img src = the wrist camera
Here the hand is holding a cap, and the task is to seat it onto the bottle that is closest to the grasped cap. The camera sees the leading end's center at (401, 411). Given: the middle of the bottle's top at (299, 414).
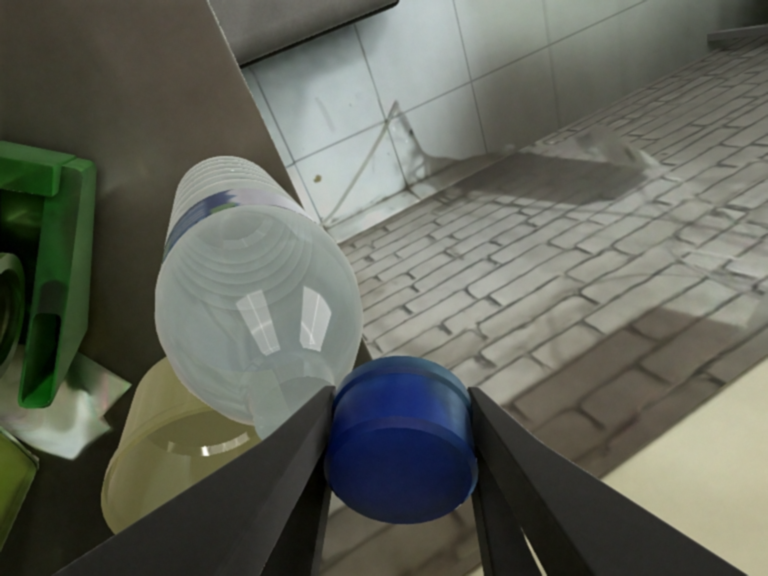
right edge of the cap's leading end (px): (470, 397)
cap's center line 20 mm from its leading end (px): (399, 479)
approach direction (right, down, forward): [-0.38, -0.37, 0.85]
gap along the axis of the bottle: 24 mm
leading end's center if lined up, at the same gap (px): (319, 474)
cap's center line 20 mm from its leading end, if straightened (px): (440, 469)
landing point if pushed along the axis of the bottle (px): (369, 362)
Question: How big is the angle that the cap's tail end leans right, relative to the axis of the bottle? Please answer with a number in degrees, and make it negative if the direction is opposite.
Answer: -25.4
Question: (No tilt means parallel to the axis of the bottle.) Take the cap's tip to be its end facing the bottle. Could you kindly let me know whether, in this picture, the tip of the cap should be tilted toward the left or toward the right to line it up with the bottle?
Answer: The tip should be tilted toward the left.
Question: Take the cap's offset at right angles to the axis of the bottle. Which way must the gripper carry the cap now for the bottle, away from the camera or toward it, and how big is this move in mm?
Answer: Away from the camera, 5 mm.
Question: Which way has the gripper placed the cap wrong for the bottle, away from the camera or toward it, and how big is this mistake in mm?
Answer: Toward the camera, 5 mm.
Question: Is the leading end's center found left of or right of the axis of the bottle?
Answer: right
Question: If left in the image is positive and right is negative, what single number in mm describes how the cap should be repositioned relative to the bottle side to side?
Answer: +25 mm
